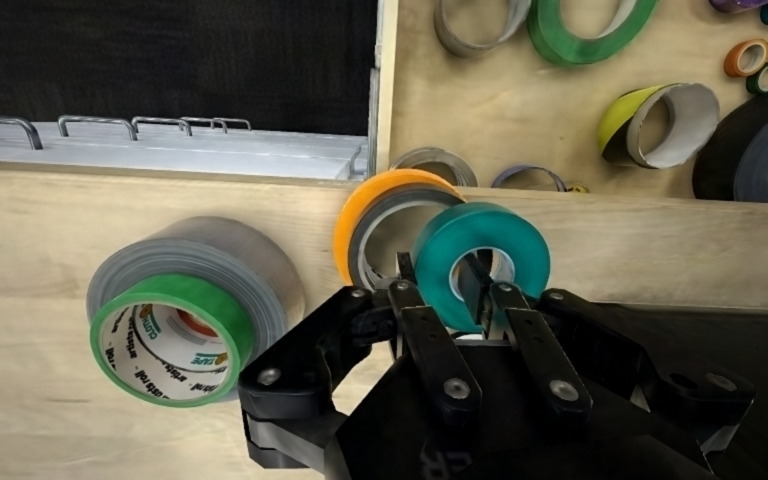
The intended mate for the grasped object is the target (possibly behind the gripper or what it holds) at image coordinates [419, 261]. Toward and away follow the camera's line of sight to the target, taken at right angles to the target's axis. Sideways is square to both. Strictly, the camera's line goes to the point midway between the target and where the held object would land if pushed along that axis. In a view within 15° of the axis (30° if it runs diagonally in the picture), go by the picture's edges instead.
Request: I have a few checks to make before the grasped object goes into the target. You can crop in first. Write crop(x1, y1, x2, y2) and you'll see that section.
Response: crop(300, 10, 670, 380)
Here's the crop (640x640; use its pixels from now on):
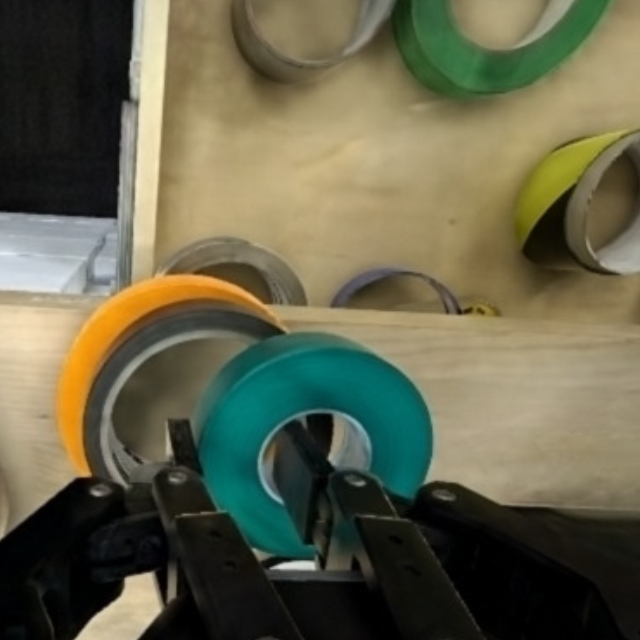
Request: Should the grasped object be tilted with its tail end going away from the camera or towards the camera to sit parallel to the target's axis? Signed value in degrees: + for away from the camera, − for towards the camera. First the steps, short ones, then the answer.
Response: Leading end at (296, 434)
10 mm back along its center line: (305, 447)
If it were straight, that would be at (305, 447)
The difference has a component of 0.1 px towards the camera
At about 2.69 px/mm, that's 0.1 / 2.69 = 0.0 mm
Its tail end leans asin(0.0 / 10) = 0° that way
=> 0
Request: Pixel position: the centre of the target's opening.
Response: (206, 435)
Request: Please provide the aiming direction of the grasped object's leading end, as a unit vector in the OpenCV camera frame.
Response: [-0.01, -0.36, 0.93]
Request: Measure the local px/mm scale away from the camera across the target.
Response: 2.4
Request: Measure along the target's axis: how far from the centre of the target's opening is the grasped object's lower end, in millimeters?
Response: 15.9 mm
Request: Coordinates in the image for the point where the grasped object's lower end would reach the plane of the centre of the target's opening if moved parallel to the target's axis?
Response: (285, 416)
